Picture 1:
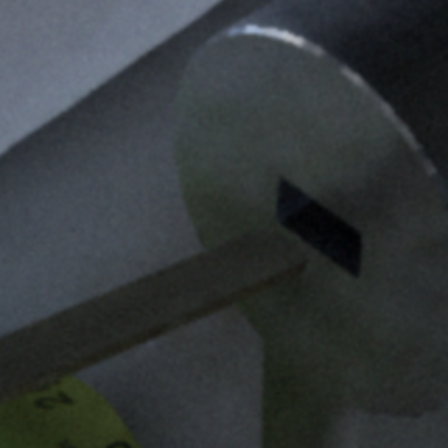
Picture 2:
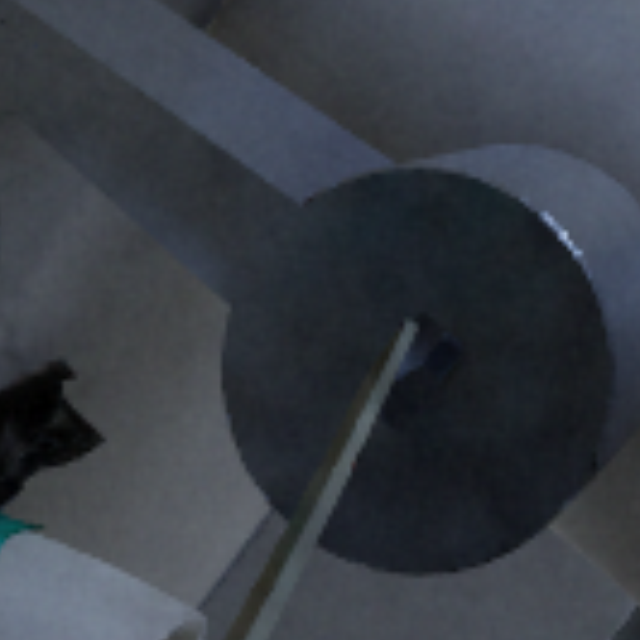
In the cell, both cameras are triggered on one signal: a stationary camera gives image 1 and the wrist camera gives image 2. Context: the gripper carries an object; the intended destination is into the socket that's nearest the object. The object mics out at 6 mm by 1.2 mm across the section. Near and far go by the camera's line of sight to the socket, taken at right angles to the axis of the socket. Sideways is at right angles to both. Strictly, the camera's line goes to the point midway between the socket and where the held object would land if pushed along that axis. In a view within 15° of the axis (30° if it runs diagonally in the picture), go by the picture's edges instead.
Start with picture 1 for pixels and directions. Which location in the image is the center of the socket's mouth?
(318, 227)
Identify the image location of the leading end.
(289, 247)
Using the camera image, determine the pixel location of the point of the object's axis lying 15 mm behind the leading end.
(165, 299)
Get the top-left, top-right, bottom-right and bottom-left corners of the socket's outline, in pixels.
(279, 174), (362, 234), (358, 280), (276, 220)
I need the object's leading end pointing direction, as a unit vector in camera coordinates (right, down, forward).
[0.72, -0.30, 0.62]
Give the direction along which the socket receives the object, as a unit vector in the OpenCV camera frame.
[0.75, -0.45, 0.48]
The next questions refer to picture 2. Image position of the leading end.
(395, 343)
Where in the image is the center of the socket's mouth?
(411, 373)
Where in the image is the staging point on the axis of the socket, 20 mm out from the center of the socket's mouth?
(340, 411)
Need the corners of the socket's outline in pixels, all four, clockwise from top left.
(421, 311), (466, 346), (400, 436), (356, 400)
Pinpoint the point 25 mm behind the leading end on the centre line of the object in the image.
(351, 434)
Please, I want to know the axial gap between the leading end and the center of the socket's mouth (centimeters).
0.16
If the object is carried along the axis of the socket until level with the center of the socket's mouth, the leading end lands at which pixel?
(401, 341)
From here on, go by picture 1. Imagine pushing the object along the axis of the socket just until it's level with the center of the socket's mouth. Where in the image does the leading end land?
(303, 238)
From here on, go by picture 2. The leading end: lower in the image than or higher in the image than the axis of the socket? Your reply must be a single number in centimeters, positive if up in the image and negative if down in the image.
0.30
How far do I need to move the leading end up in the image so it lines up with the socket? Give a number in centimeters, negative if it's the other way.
-0.30
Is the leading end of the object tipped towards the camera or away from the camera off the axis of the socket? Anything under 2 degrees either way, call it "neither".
Away
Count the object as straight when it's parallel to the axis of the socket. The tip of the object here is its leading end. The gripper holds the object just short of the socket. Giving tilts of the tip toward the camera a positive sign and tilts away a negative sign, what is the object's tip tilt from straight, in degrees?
-4°
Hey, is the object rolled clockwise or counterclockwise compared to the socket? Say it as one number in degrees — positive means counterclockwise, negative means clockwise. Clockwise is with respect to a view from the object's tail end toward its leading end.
-1
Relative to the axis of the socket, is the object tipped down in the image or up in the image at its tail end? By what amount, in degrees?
11 degrees down
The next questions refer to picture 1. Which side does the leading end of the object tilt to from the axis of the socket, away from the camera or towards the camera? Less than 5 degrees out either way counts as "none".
Away
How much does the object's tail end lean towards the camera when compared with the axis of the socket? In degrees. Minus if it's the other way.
10
